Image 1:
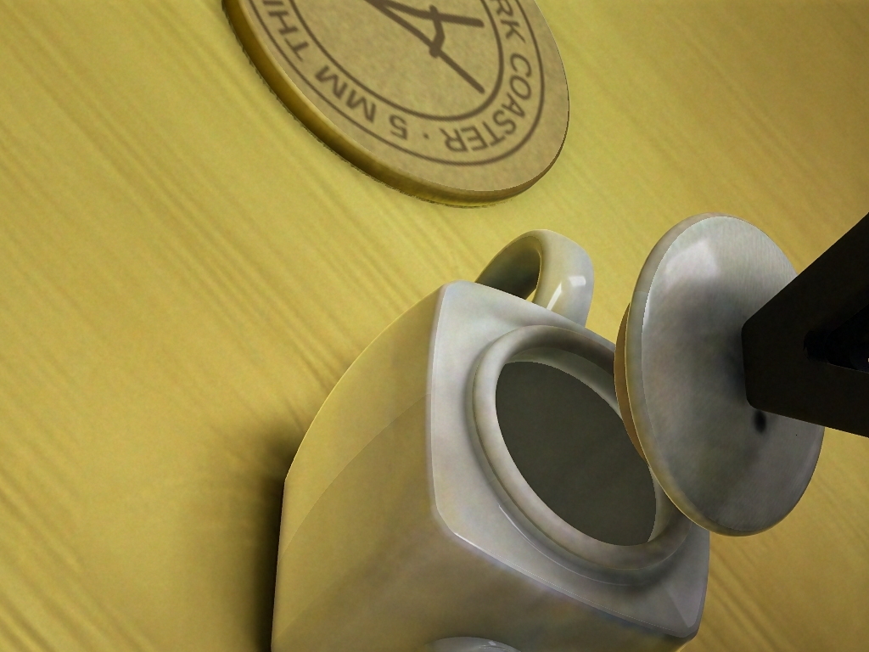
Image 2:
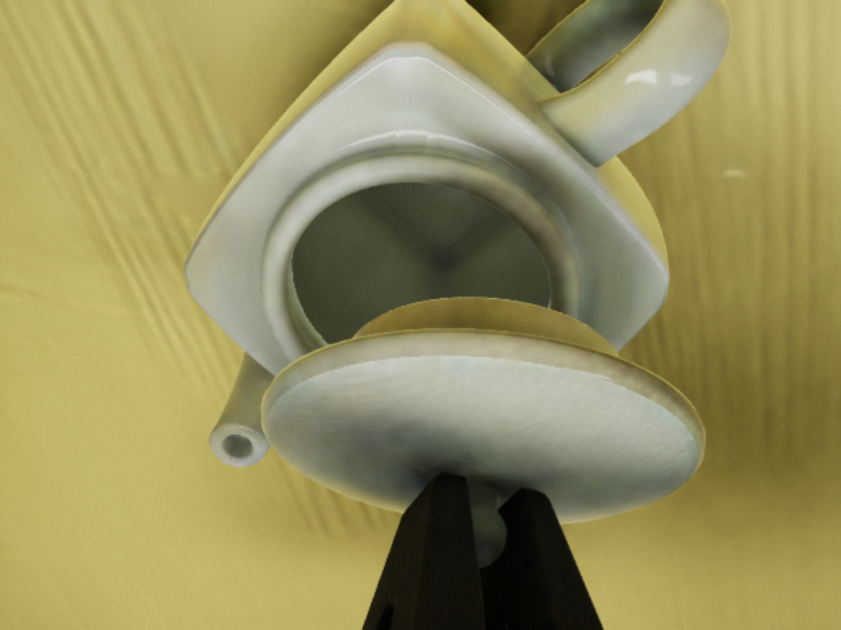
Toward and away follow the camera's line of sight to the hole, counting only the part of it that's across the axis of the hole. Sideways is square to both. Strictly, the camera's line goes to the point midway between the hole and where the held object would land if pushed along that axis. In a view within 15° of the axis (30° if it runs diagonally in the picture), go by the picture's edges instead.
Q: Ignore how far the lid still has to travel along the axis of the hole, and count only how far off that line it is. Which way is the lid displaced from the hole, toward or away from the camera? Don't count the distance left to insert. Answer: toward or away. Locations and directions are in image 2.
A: toward
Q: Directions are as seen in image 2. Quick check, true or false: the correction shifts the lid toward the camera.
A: False
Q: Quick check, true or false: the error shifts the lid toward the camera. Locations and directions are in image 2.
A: True
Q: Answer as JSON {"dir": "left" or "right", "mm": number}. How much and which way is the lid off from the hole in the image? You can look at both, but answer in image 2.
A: {"dir": "right", "mm": 10}
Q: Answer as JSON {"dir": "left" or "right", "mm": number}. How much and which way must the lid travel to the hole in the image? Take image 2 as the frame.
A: {"dir": "left", "mm": 10}
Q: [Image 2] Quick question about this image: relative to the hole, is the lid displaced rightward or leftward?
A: It's displaced rightward.
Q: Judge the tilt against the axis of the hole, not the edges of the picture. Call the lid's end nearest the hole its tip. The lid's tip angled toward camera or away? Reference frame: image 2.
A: toward
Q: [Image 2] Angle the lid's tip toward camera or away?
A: away
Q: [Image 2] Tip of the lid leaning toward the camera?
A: Yes
